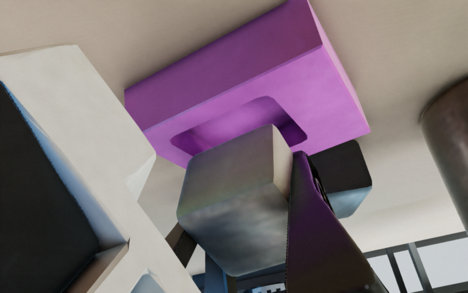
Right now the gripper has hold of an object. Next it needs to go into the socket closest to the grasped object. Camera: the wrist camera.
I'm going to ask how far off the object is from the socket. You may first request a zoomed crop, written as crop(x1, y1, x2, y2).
crop(80, 0, 370, 290)
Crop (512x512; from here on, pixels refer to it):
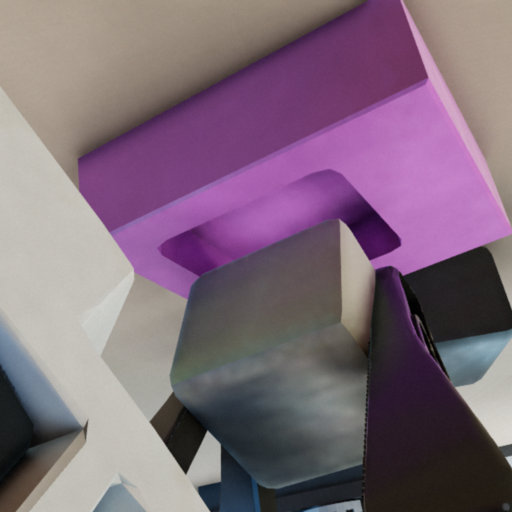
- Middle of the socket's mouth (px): (286, 246)
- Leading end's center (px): (304, 302)
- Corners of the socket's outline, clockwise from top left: (149, 248), (332, 163), (407, 245), (252, 307)
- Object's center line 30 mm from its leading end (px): (300, 399)
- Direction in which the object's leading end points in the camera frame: [0.06, -0.61, 0.79]
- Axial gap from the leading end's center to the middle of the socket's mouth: 1.05 cm
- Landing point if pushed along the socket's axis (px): (296, 263)
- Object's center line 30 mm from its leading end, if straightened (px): (330, 426)

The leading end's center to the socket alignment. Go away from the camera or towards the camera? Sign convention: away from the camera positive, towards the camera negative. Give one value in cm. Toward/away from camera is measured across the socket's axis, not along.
-0.92

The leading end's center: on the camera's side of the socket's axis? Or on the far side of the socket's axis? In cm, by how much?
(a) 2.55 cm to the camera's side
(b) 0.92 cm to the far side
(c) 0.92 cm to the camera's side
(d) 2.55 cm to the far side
b

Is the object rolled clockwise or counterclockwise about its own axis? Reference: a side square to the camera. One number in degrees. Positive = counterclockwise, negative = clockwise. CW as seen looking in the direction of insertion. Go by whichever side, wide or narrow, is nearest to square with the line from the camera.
+30.4

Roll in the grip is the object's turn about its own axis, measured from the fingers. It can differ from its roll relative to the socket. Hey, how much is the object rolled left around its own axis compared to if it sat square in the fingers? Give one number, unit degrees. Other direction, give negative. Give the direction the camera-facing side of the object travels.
+0.7

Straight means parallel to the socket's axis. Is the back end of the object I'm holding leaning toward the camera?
Yes.

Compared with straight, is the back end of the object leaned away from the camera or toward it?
Toward the camera

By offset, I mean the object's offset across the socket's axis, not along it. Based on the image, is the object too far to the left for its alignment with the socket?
No

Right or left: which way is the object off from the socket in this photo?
It's off to the right.
